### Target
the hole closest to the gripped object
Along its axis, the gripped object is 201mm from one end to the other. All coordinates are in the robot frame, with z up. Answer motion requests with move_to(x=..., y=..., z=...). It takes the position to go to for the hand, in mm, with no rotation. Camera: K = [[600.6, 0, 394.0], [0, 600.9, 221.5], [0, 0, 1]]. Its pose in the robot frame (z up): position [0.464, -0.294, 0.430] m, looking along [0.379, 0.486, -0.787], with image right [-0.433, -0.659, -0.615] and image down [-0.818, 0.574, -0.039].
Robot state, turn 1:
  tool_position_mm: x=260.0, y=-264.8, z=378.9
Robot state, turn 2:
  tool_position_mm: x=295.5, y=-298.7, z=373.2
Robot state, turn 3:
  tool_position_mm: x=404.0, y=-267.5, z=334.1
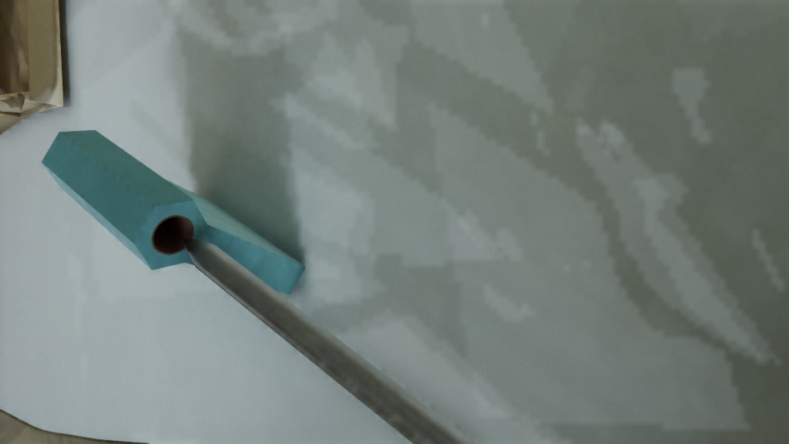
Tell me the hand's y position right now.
-267.5 mm

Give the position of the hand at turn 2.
x=295.5, y=-298.7, z=373.2

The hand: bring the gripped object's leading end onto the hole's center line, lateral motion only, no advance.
move_to(x=404.6, y=-268.5, z=337.5)
